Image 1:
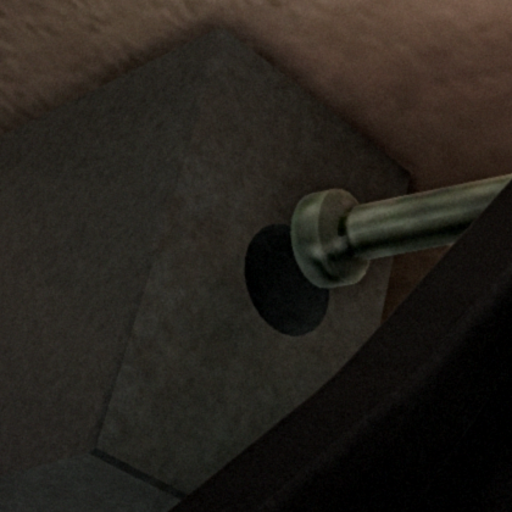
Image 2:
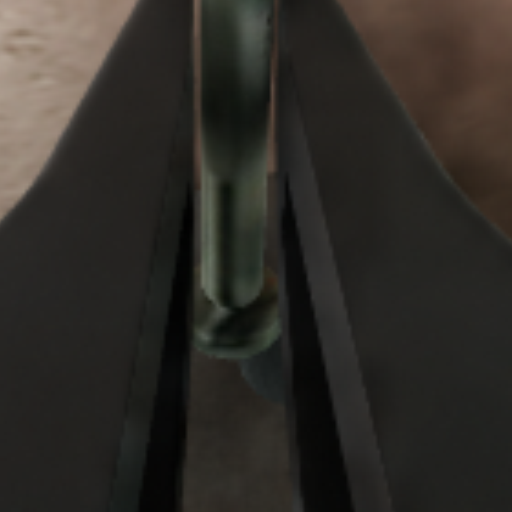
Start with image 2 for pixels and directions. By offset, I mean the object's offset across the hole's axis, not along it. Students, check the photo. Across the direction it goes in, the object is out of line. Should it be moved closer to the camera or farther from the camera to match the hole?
Farther
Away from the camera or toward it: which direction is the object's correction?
Away from the camera.
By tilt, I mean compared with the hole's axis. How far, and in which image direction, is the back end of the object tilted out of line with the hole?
11.5° to the right
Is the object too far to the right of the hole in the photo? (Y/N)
N
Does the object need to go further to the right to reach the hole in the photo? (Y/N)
Y
